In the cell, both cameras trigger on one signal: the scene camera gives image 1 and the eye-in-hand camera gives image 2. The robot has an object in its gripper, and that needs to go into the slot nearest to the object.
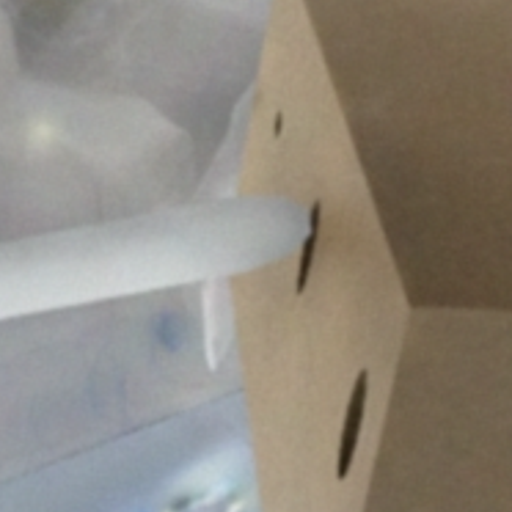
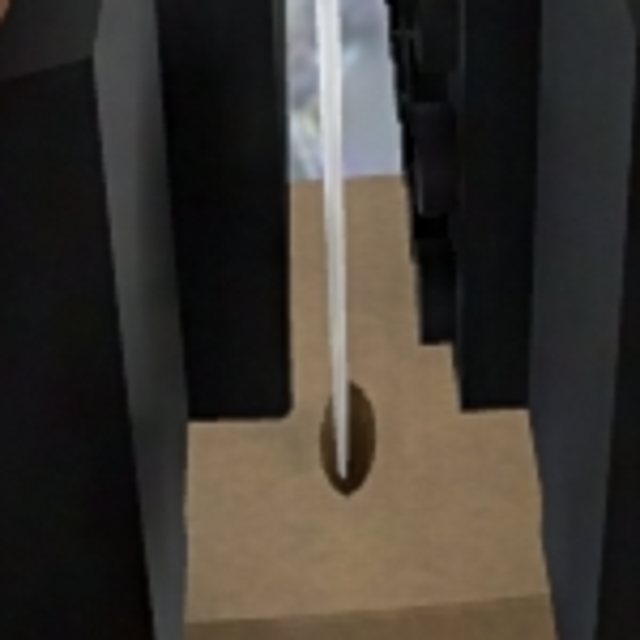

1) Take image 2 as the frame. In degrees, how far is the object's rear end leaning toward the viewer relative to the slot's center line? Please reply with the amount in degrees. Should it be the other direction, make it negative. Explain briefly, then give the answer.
If it were straight, the object would be seen about 42° from end-on
It's seen about 60° from end-on
Its rear end leans 60 - 42 = 18° away from the viewer, so its leading end points toward the viewer
Answer: -18
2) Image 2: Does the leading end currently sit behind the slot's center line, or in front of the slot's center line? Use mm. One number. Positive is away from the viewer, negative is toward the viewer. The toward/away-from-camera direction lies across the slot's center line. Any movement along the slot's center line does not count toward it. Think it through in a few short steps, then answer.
Image 2: leading end at (342, 467), slot at (348, 437)
Image 1: leading end at (310, 220), slot at (308, 247)
Let g be the gap along the axis, d the offset away from image 2's camera, and s the offset to the right in image 2
s ≈ -0.5 mm
In image 2 it looks -1.8 mm out along the axis: 0.67 g + 0.74 d = -1.8
In image 1 it looks 0.0 mm out along the axis: 0.98 g + 0.12 d + 0.18 s = 0.0
Solving: g = 0.4 mm, d = -2.8 mm
Answer: -2.8
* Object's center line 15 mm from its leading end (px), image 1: (124, 257)
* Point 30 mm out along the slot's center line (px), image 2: (323, 47)
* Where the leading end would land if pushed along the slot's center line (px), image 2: (342, 472)
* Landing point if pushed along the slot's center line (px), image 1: (315, 221)
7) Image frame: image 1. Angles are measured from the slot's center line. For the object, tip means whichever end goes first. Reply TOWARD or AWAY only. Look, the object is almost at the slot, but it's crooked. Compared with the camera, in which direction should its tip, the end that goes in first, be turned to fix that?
AWAY
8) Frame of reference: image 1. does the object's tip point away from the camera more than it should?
no
